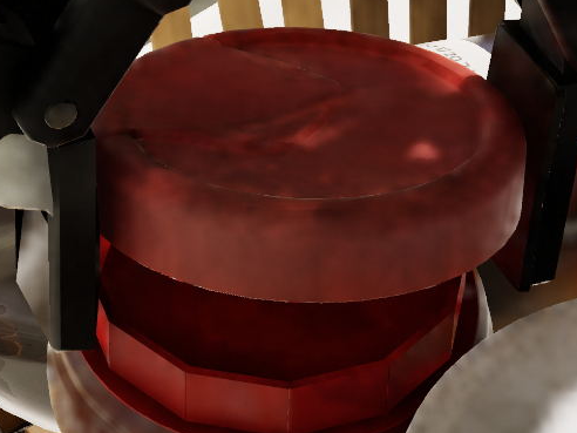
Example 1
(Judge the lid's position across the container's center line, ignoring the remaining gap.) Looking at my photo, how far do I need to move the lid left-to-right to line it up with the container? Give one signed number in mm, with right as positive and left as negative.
-3.5 mm
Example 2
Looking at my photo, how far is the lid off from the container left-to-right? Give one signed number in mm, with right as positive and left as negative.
+3.5 mm
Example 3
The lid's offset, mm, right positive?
3.5 mm
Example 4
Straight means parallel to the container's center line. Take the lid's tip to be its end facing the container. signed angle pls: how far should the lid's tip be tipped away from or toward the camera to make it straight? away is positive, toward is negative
+15°
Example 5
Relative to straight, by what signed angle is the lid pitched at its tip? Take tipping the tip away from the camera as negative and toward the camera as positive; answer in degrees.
+15°
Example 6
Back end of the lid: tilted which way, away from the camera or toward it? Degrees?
Away from the camera, 15°
